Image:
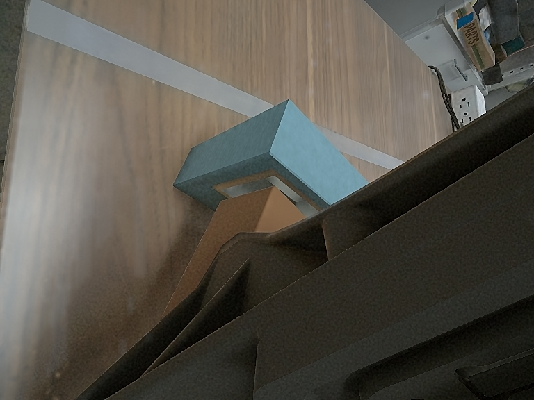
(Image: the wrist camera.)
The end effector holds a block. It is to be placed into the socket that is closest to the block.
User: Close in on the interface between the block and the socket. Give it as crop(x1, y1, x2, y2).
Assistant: crop(170, 90, 380, 300)
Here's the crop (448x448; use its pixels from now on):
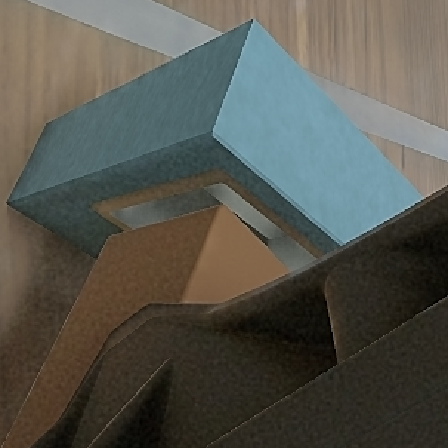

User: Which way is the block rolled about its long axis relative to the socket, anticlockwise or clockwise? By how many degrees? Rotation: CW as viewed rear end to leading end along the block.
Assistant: clockwise, 2 degrees

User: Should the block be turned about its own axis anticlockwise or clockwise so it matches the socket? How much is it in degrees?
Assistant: anticlockwise, 2 degrees

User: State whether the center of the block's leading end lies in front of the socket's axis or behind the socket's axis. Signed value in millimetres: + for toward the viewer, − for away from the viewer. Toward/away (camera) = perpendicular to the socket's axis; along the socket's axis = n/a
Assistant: 6

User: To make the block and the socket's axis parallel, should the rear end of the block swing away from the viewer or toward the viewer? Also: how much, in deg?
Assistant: away, 8 degrees

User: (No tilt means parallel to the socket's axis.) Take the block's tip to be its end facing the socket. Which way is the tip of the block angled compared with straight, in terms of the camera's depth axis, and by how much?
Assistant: Away from the camera, 8°
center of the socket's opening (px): (237, 256)
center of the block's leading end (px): (230, 283)
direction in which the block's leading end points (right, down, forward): [0.32, -0.78, 0.54]
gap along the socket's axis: 10 mm
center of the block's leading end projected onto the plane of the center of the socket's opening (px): (241, 248)
